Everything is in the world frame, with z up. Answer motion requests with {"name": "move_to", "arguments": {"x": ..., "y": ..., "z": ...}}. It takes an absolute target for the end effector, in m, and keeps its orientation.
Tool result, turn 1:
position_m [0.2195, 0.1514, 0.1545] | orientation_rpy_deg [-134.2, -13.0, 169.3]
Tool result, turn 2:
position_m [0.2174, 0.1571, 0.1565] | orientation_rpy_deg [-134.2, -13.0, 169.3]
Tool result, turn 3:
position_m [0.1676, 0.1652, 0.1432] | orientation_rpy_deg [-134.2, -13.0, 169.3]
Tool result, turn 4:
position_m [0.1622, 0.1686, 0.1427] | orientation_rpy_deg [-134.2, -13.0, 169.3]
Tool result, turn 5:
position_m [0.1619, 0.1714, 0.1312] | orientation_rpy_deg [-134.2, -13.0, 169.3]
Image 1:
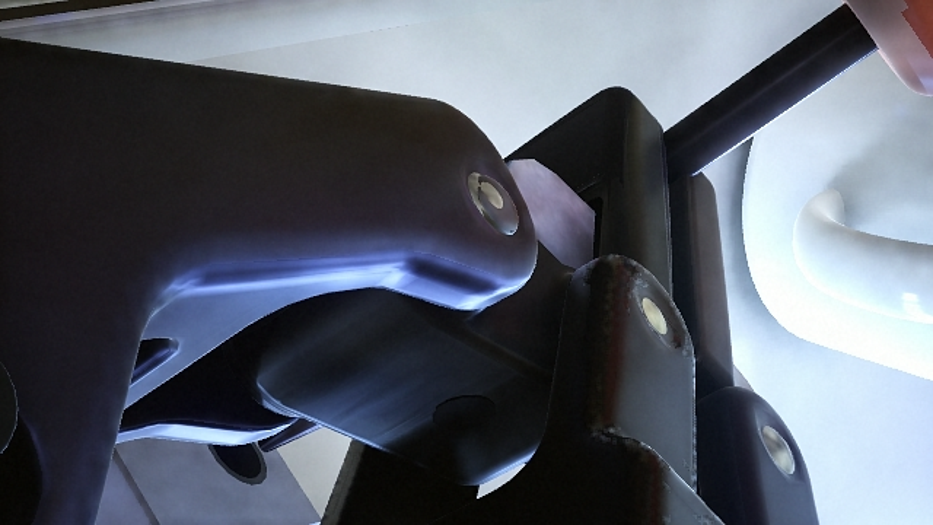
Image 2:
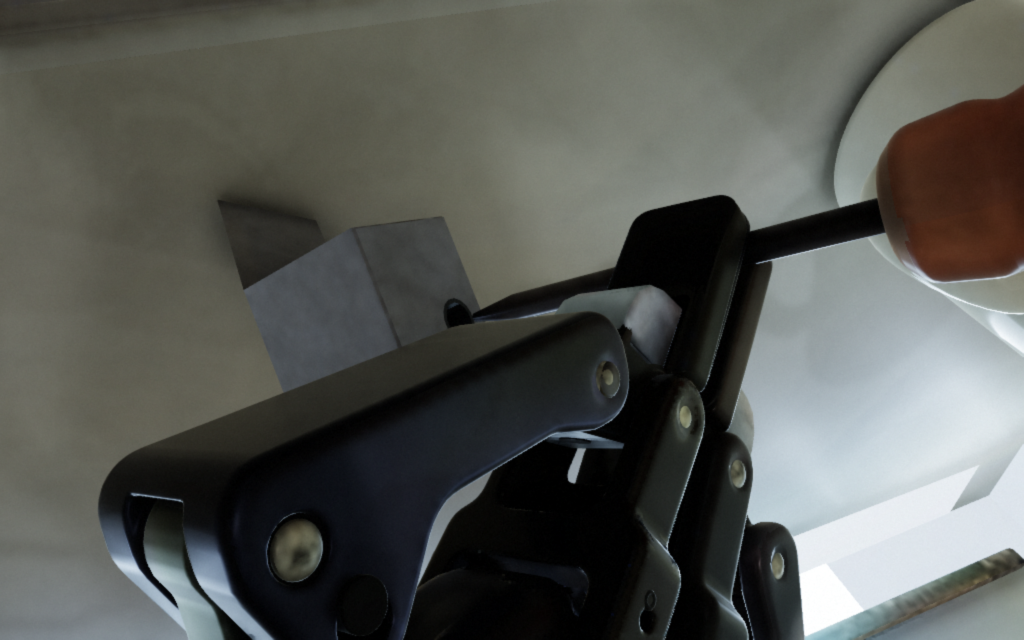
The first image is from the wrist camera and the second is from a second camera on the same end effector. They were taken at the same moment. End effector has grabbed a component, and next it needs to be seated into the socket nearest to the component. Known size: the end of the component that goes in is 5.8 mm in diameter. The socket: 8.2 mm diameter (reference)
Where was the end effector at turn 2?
[0.2174, 0.1571, 0.1565]

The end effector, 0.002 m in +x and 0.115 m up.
{"name": "move_to", "arguments": {"x": 0.1639, "y": 0.1714, "z": 0.2462}}
